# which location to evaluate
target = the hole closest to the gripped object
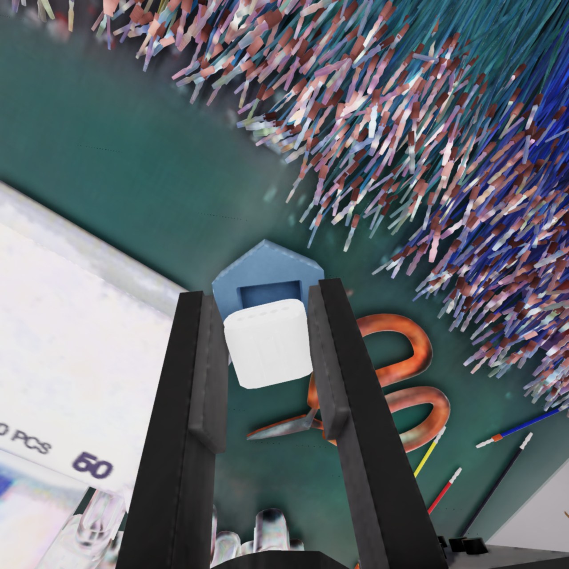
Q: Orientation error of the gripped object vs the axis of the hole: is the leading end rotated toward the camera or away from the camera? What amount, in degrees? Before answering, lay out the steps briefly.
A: If it were straight, the gripped object would be seen about 24° from end-on
It's seen about 25° from end-on
Its back end leans 25 - 24 = 1° away from the camera, so its leading end points toward the camera
=> 1° toward
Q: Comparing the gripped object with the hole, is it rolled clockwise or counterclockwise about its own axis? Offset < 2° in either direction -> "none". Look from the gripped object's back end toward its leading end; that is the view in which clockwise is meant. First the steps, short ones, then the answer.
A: Across its leading end, its midline runs from (241, 336) to (299, 323)
Matched to the hole, that would run from (240, 333) to (299, 326)
So it's rolled about 7° counterclockwise
=> Counterclockwise
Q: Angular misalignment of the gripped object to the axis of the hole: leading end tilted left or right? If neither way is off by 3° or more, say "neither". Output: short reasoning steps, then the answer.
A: Leading end at (270, 330)
20 mm back along its center line: (270, 356)
If it were straight, that would be at (270, 355)
The difference has a component of 0.1 px right
At about 3.03 px/mm, that's 0.1 / 3.03 = 0.0 mm
Its back end leans asin(0.0 / 20) = 0° that way
=> neither
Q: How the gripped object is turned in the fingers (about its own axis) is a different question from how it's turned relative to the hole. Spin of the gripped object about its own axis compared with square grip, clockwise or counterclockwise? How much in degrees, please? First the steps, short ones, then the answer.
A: Across its leading end, its midline runs from (241, 336) to (299, 323)
Square in the fingers, that would run from (240, 333) to (299, 327)
So it's rolled about 8° counterclockwise
=> 8° counterclockwise
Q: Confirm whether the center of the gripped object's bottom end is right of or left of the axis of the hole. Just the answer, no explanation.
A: Left
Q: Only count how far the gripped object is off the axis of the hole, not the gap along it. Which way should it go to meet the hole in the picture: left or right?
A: Right
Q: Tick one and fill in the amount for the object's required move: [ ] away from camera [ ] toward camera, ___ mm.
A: Toward camera, 2.3 mm
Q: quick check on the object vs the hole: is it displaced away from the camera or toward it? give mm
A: away from the camera, 2.3 mm
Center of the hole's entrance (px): (271, 307)
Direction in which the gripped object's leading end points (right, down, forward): [-0.06, -0.27, 0.96]
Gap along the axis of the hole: 20.2 mm
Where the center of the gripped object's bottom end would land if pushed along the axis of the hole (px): (270, 312)
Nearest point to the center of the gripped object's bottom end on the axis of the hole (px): (272, 324)
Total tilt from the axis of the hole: 1°
